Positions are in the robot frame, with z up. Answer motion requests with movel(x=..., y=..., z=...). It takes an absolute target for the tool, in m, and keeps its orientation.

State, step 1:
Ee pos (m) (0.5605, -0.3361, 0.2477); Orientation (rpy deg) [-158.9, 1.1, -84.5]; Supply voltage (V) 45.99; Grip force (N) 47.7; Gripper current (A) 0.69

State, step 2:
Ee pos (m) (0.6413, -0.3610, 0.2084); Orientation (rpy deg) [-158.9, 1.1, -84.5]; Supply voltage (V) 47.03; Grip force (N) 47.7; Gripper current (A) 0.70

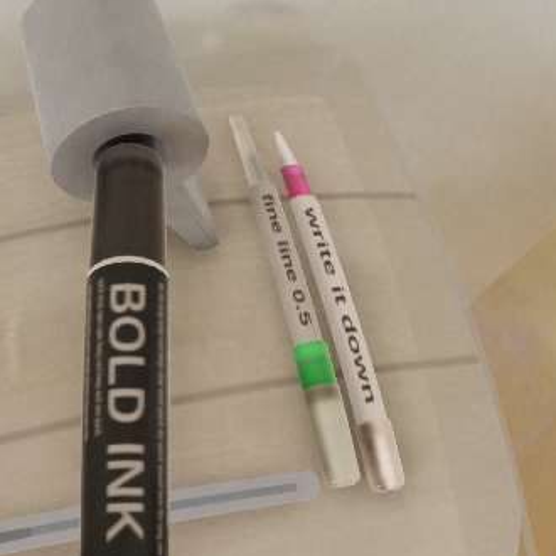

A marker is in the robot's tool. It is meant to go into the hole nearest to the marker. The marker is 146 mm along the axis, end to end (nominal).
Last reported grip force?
47.7 N
